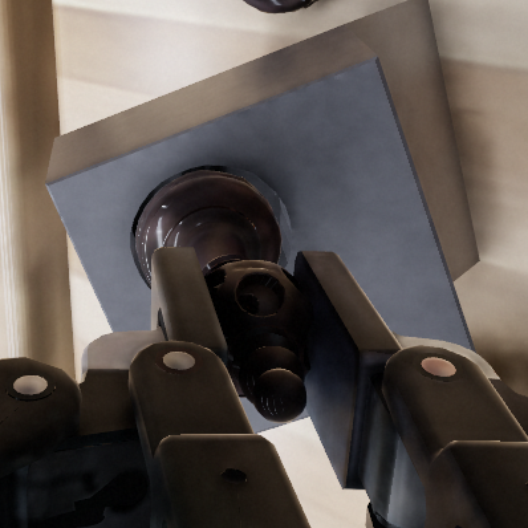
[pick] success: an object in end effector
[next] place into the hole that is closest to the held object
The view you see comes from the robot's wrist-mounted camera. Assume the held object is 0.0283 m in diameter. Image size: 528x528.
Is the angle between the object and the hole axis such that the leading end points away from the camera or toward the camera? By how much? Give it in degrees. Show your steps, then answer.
Leading end at (204, 235)
50 mm back along its center line: (261, 343)
If it were straight, that would be at (230, 360)
The difference has a component of 10.6 px toward the camera
At about 5.71 px/mm, that's 10.6 / 5.71 = 1.9 mm
Its back end leans asin(1.9 / 50) = 2° that way, so its leading end points away from the camera
Final answer: away, 2°

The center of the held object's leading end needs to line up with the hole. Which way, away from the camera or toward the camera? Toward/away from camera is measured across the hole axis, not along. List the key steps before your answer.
Leading end at (204, 235), hole at (210, 240)
Gap along the axis ≈ 4.6 mm
Pushed straight in, it lands at (202, 227)
Its miss has a component of 14.9 px toward the camera
Scale that way ≈ 4.45 px/mm
Offset = 14.9 / 4.45 = 3.3 mm
Final answer: away

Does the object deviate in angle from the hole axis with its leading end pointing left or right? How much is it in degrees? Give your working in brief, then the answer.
Leading end at (204, 235)
50 mm back along its center line: (261, 343)
If it were straight, that would be at (230, 360)
The difference has a component of 33.6 px right
At about 6.54 px/mm, that's 33.6 / 6.54 = 5.1 mm
Its back end leans asin(5.1 / 50) = 6° that way, so its leading end points left
Final answer: left, 6°

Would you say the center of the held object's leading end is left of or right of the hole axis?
left
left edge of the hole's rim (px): (131, 256)
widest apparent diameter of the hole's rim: 162 px
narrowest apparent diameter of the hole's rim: 146 px
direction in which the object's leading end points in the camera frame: [-0.03, -0.28, 0.96]
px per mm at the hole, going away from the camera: 4.4
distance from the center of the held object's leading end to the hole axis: 3.5 mm
